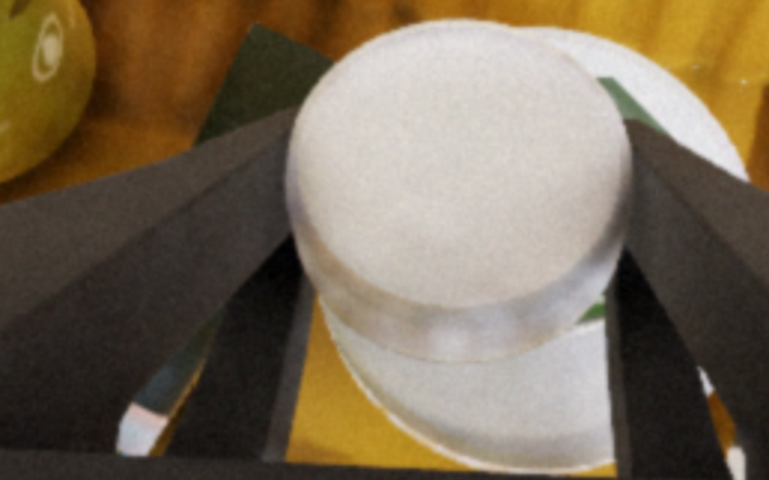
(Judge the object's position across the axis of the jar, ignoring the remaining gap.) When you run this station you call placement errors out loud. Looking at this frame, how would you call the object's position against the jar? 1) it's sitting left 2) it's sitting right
1
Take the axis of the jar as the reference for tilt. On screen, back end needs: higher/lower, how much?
Lower, 15.6°
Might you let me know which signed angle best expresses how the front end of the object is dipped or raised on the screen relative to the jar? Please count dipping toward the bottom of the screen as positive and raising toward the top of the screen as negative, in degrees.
+15.6°
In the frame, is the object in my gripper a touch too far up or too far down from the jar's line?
down
